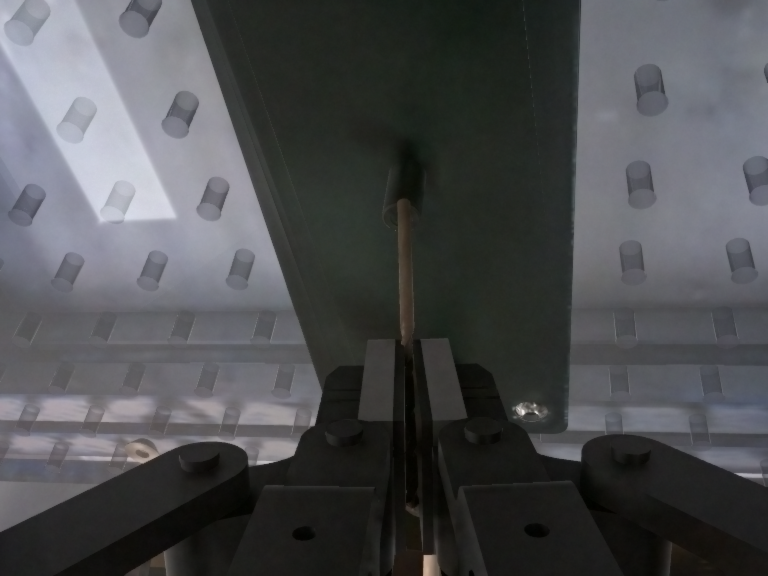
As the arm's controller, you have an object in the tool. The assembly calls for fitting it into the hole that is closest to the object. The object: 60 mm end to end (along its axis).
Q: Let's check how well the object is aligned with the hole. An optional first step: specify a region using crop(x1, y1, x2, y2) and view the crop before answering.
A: crop(330, 150, 540, 360)
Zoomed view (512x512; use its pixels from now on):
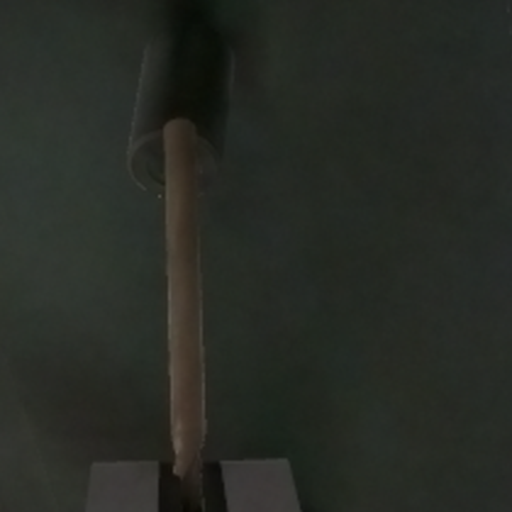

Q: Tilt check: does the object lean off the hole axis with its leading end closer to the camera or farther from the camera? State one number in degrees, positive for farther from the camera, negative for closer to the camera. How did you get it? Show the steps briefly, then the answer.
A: If it were straight, the object would be seen about 43° from end-on
It's seen about 55° from end-on
Its rear end leans 55 - 43 = 12° farther from the camera, so its leading end points closer to the camera
Answer: -12

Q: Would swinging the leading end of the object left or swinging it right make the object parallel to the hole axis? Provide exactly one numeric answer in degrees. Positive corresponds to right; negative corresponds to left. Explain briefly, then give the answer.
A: Leading end at (179, 125)
30 mm back along its center line: (189, 463)
If it were straight, that would be at (138, 412)
The difference has a component of 58.7 px right
At about 13.91 px/mm, that's 58.7 / 13.91 = 4.2 mm
Its rear end leans asin(4.2 / 30) = 8° that way, so its leading end points left
Answer: +8

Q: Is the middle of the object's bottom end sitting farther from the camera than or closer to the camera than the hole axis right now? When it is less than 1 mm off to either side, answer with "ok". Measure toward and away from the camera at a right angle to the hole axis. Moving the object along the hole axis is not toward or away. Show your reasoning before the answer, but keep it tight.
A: Leading end at (179, 125), hole at (173, 168)
Gap along the axis ≈ 1.7 mm
Pushed straight in, it lands at (181, 111)
Its miss has a component of 57.2 px closer to the camera
Scale that way ≈ 8.96 px/mm
Offset = 57.2 / 8.96 = 6.4 mm
Answer: closer
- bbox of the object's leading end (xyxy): [164, 116, 195, 134]
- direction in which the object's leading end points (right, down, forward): [-0.01, -0.87, 0.48]
